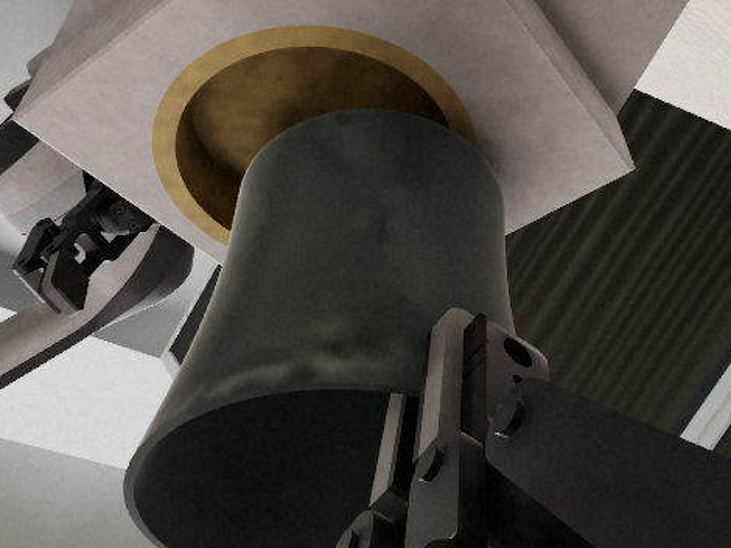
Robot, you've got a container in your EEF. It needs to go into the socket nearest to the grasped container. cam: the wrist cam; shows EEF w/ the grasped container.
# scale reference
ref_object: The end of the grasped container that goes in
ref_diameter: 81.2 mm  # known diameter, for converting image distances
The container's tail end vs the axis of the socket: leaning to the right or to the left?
left
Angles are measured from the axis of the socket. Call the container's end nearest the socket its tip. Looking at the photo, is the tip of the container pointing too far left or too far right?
It's pointing too far right.
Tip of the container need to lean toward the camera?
Yes
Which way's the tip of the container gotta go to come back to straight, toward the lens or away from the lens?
Toward
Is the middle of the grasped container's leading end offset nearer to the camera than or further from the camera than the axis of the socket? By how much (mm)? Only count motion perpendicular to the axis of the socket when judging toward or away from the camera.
further, 15.7 mm
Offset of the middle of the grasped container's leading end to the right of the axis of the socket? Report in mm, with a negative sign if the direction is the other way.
17.1
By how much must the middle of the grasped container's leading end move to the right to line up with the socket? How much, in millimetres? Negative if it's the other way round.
-17.1
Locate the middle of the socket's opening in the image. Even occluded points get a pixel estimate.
(318, 164)
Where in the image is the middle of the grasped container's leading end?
(373, 212)
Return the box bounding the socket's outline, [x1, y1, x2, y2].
[174, 46, 455, 255]
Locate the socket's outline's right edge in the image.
(454, 169)
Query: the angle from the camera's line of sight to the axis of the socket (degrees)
41.6 deg
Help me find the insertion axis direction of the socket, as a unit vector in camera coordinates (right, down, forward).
[-0.06, -0.67, 0.74]
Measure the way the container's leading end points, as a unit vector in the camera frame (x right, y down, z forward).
[-0.03, -0.64, 0.77]
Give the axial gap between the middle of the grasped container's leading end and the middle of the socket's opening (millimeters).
4.0 mm
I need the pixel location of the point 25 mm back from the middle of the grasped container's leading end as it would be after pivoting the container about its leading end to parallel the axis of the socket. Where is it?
(373, 274)
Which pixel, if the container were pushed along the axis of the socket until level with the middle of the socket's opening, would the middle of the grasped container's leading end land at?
(373, 203)
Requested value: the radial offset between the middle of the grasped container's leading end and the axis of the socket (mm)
23.2 mm
